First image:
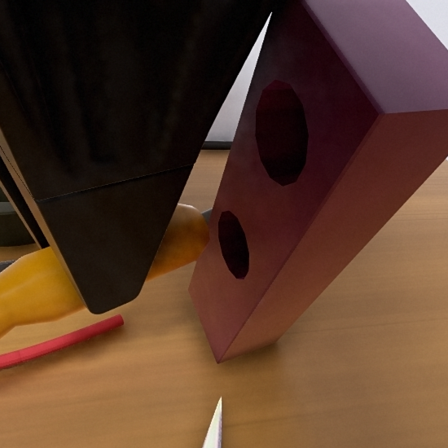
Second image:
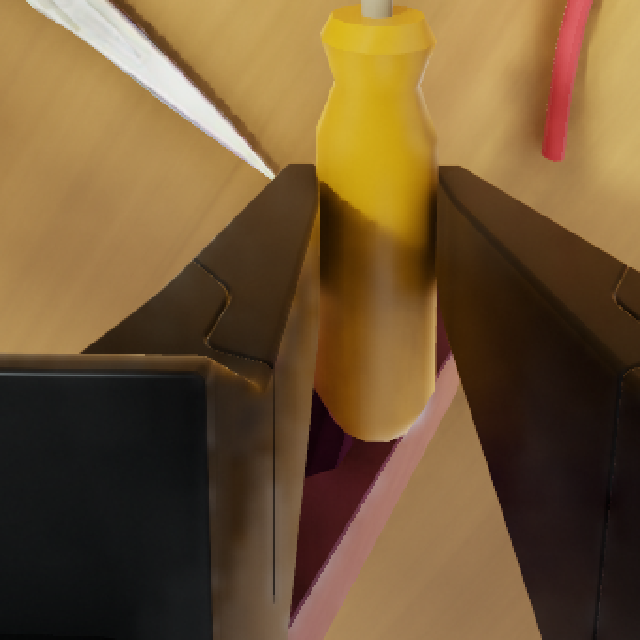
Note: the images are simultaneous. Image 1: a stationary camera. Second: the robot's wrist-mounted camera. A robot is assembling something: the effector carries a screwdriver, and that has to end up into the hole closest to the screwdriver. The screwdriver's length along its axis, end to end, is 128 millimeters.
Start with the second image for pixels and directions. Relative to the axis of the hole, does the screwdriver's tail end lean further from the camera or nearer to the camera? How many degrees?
0 degrees

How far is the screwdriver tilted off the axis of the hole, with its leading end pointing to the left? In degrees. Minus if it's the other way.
-13

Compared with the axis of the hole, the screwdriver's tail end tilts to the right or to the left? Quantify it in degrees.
13 degrees left

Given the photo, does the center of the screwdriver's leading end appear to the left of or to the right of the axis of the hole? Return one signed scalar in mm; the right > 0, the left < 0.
11.1
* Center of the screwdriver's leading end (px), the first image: (200, 225)
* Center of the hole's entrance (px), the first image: (232, 245)
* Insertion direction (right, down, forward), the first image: [0.84, -0.23, 0.48]
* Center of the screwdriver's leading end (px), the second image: (372, 415)
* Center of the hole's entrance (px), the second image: (288, 416)
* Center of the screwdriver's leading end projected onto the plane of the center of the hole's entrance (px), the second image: (364, 442)
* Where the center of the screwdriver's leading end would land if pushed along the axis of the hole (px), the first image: (215, 222)

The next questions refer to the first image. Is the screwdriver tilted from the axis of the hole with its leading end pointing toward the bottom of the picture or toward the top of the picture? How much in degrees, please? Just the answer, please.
10 degrees up

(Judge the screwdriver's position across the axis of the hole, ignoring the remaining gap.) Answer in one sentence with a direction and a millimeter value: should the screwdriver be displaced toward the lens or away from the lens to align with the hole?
It should be displaced 8.6 mm toward the lens.

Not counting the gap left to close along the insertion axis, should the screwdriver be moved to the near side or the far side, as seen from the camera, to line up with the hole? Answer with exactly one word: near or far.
near

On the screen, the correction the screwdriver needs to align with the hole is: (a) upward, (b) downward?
(b) downward

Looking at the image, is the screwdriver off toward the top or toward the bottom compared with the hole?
It's off toward the top of the image.
